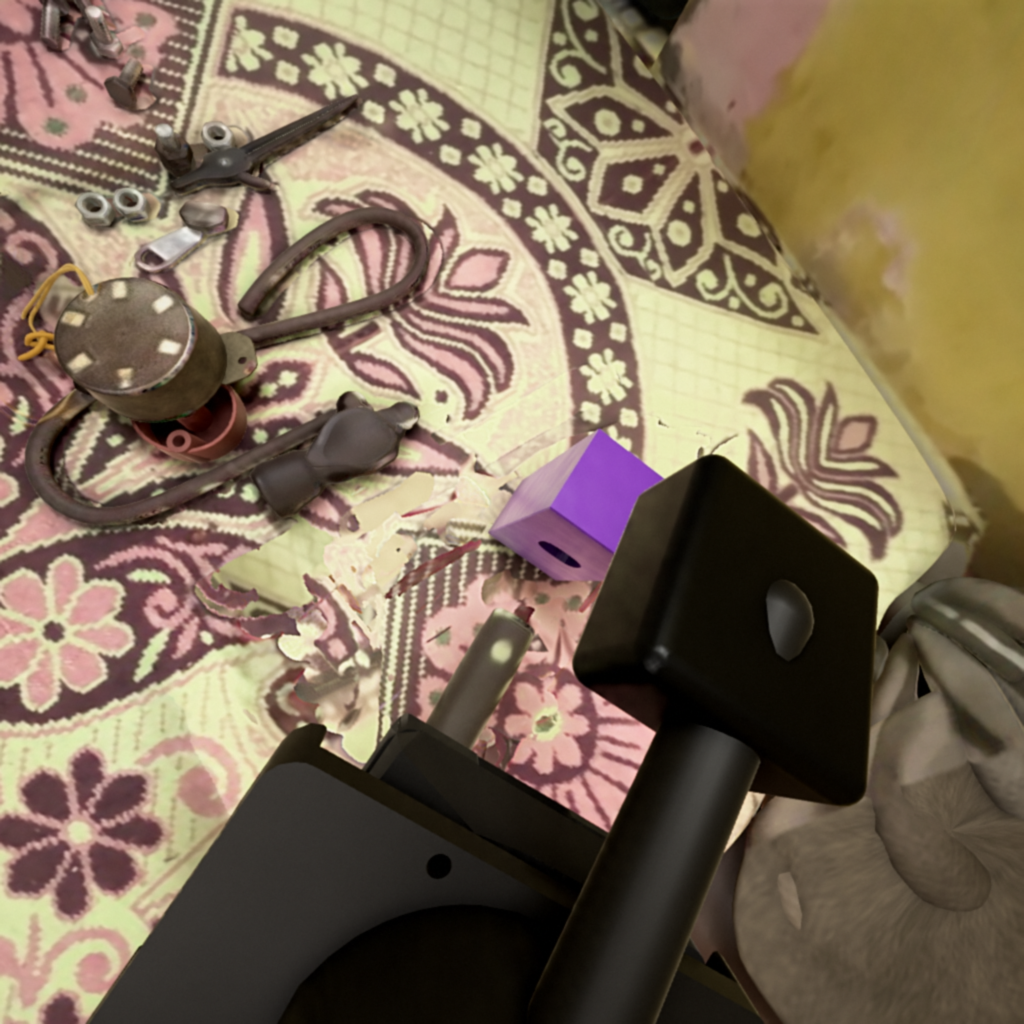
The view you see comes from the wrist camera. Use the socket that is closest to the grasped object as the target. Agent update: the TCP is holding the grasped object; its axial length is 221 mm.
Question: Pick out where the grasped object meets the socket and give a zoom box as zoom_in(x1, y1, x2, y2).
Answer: zoom_in(400, 480, 700, 780)
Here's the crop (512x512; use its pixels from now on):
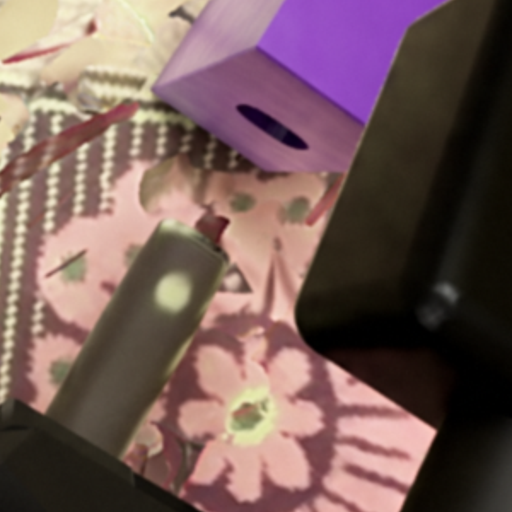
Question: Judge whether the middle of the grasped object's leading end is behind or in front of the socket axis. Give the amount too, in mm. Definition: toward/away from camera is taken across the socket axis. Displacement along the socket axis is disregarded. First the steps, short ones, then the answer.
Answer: Leading end at (198, 236), socket at (271, 127)
Gap along the axis ≈ 33.3 mm
Pushed straight in, it lands at (271, 116)
Its miss has a component of 9.2 px toward the viewer
Scale that way ≈ 0.98 px/mm
Offset = 9.2 / 0.98 = 9.4 mm
Answer: 9.4 mm in front
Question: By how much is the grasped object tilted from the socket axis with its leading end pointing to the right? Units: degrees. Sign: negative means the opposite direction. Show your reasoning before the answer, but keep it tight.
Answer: Leading end at (198, 236)
30 mm back along its center line: (129, 356)
If it were straight, that would be at (126, 354)
The difference has a component of 3.4 px to the right
At about 4.61 px/mm, that's 3.4 / 4.61 = 0.7 mm
Its back end leans asin(0.7 / 30) = 1° that way, so its leading end points to the left
Answer: -1
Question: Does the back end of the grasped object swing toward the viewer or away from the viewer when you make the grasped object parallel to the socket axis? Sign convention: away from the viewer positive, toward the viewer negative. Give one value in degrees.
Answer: 4
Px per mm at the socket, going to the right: 4.0
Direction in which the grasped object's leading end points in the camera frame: [0.50, -0.80, 0.33]
